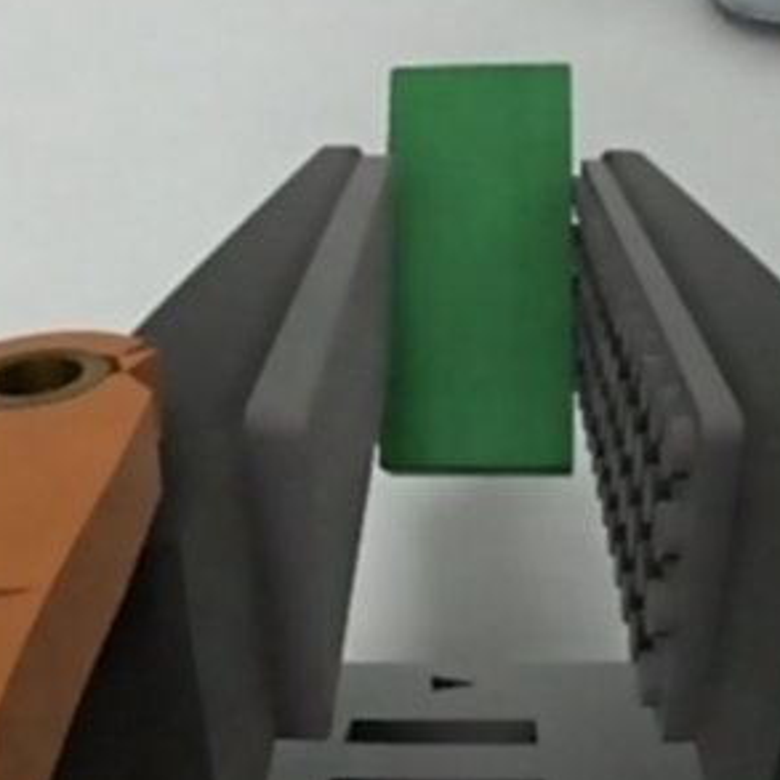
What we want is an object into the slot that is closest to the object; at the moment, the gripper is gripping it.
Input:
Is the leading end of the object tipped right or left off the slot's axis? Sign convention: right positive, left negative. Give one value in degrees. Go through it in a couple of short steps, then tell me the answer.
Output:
Leading end at (477, 473)
30 mm back along its center line: (481, 184)
If it were straight, that would be at (477, 169)
The difference has a component of 5.3 px right
At about 9.92 px/mm, that's 5.3 / 9.92 = 0.5 mm
Its back end leans asin(0.5 / 30) = 1° that way, so its leading end points left
=> -1
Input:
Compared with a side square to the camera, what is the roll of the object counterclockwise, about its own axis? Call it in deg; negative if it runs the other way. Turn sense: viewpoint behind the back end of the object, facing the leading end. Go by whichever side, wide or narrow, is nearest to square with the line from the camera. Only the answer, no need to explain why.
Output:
-5
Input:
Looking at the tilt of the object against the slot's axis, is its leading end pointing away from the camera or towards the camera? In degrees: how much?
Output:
Towards, 11°
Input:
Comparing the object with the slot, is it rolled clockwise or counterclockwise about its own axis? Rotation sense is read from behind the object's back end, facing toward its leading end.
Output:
Clockwise
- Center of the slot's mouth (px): (441, 731)
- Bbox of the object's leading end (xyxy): [376, 469, 574, 477]
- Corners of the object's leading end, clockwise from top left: (376, 469), (574, 470), (573, 477), (388, 477)
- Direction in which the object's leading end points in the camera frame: [-0.01, 1.00, -0.10]
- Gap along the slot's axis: 26.6 mm
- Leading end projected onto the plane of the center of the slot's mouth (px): (478, 731)
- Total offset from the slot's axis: 3.8 mm
